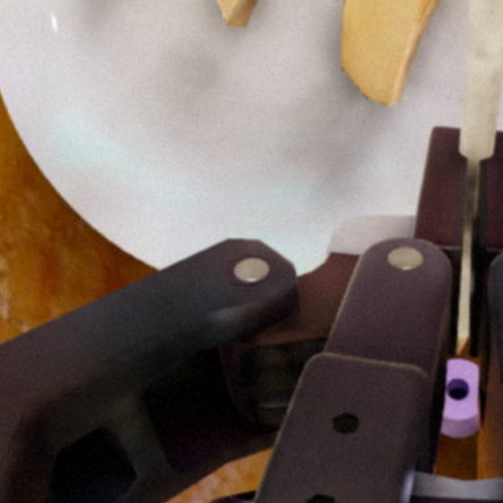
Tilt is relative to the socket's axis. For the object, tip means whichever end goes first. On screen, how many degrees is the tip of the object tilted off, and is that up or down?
4°, down
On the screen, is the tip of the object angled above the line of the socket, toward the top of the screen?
No
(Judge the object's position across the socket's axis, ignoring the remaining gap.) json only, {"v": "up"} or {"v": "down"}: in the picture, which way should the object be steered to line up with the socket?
{"v": "down"}
